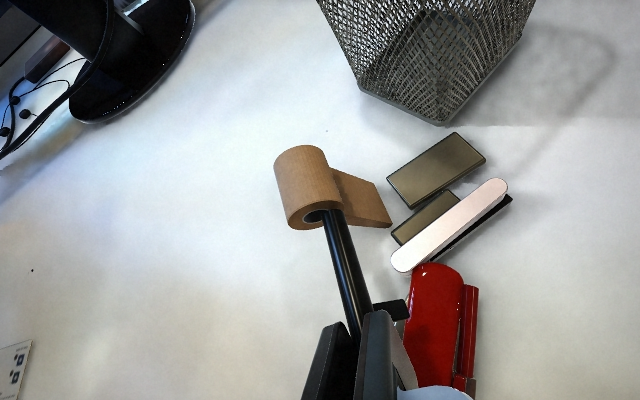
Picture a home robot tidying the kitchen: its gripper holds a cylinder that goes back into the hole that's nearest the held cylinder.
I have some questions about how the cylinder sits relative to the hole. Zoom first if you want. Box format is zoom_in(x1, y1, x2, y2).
zoom_in(230, 120, 400, 290)
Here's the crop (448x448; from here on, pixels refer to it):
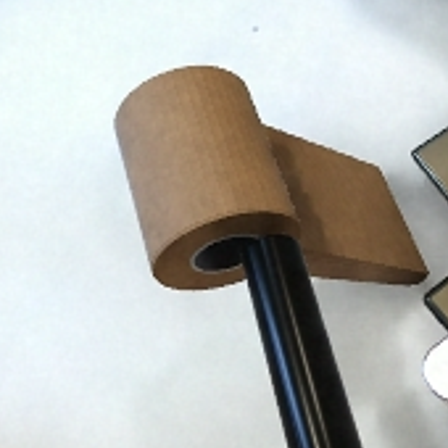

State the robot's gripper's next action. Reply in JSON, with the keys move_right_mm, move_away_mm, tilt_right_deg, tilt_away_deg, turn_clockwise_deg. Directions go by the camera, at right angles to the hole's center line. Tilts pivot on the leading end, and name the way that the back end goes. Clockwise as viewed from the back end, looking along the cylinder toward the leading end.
{"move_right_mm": -6.1, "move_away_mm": 3.4, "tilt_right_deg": 4, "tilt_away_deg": 5, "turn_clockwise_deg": 0}

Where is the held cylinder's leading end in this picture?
x=269, y=249

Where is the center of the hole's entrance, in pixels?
x=228, y=254

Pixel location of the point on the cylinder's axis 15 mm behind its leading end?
x=295, y=343

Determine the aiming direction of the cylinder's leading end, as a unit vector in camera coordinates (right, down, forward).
[-0.21, -0.81, 0.55]

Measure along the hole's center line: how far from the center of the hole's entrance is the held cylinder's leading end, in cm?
0.30 cm

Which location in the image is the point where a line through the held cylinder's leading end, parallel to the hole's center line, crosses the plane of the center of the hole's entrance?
x=263, y=231
